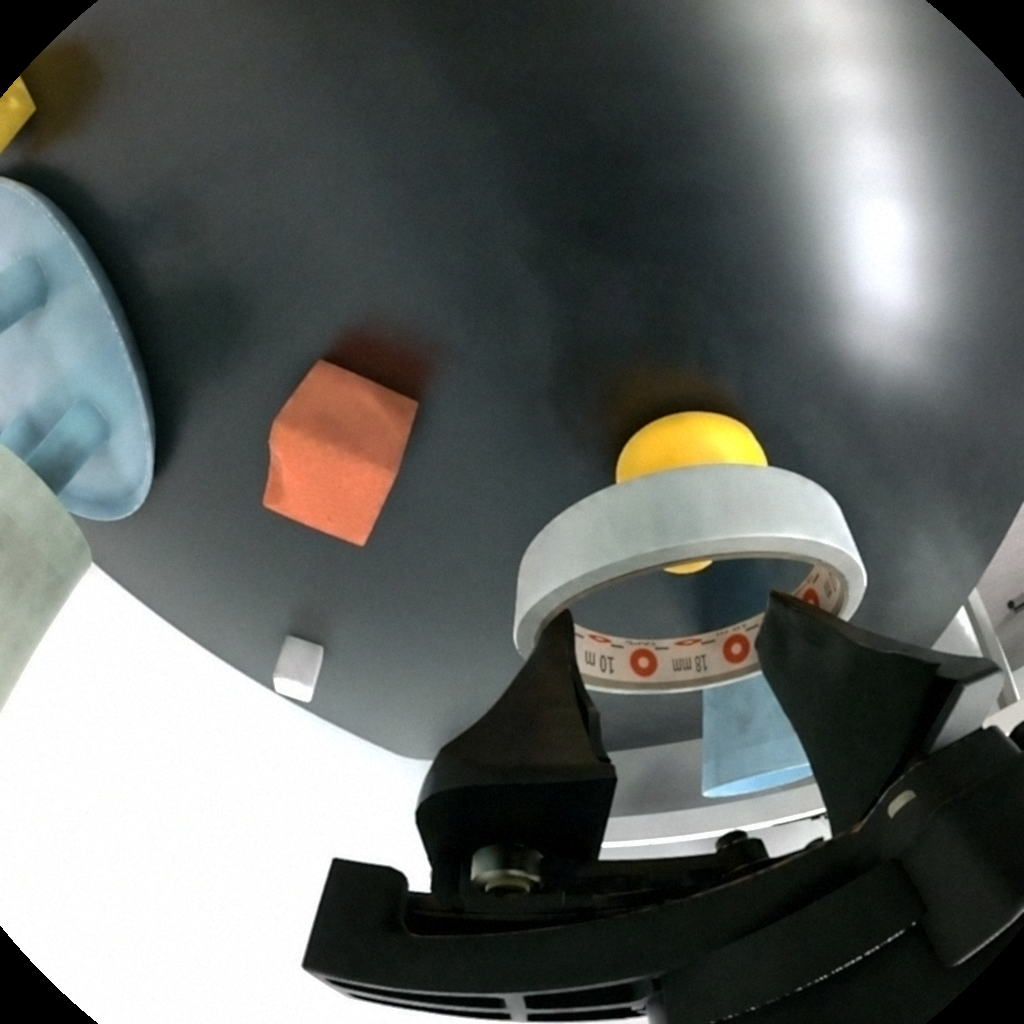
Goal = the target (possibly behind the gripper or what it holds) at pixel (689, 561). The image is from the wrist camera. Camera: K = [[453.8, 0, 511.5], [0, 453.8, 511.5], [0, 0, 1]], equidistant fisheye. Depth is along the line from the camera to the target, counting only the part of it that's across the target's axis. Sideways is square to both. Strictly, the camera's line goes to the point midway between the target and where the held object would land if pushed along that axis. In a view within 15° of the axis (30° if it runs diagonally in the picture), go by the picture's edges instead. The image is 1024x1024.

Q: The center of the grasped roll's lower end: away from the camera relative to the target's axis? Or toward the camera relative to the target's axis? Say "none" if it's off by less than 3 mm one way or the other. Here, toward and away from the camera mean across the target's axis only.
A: none

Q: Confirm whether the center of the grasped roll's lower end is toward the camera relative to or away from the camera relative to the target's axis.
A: Away

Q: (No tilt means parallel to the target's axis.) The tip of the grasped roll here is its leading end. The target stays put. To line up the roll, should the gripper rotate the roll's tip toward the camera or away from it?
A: Rotate the tip 3° away from the camera.

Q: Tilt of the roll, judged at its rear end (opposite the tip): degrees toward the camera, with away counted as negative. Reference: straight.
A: -3°

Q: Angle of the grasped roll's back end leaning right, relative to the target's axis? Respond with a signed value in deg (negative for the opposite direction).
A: -3

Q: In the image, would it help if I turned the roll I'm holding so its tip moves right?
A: No

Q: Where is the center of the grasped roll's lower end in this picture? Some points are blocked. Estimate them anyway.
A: x=685, y=580

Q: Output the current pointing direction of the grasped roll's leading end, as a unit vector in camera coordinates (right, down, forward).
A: [0.07, -0.77, 0.63]

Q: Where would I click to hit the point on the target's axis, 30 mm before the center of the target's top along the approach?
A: x=710, y=663

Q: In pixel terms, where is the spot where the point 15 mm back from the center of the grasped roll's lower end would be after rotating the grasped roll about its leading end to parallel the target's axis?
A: x=695, y=630

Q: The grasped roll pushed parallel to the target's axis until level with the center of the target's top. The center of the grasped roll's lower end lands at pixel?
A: x=682, y=567

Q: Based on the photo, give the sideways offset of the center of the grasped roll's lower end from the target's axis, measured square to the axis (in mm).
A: 3.2 mm
